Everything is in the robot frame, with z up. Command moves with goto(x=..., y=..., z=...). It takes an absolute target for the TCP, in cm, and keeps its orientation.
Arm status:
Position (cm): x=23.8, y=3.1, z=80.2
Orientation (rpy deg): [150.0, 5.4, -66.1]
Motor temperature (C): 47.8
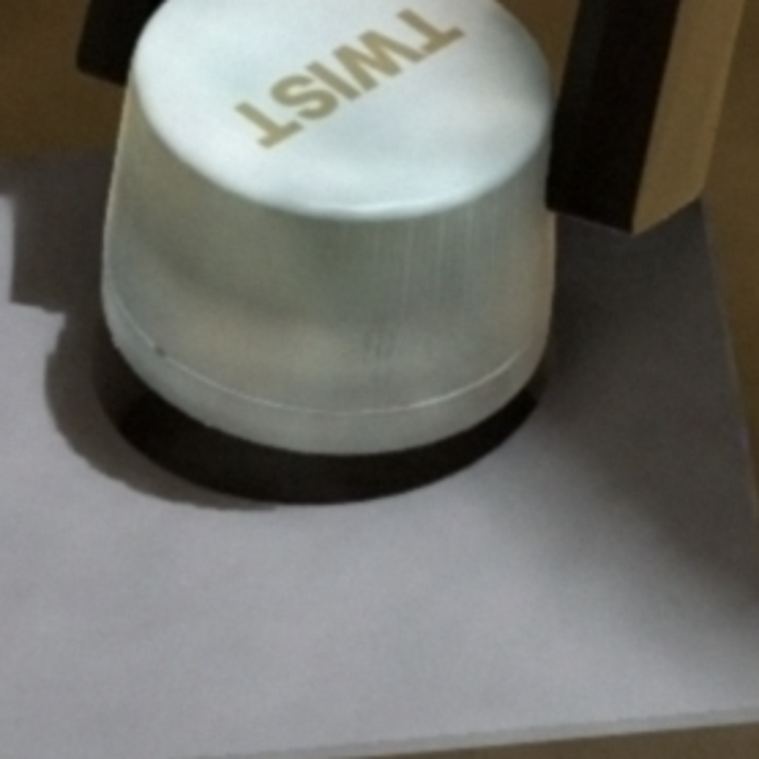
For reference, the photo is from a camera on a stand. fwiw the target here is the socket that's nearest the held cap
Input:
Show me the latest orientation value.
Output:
[150.0, 5.4, -66.1]
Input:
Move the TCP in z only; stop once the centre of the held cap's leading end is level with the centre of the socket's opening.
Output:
goto(x=23.8, y=3.1, z=79.8)
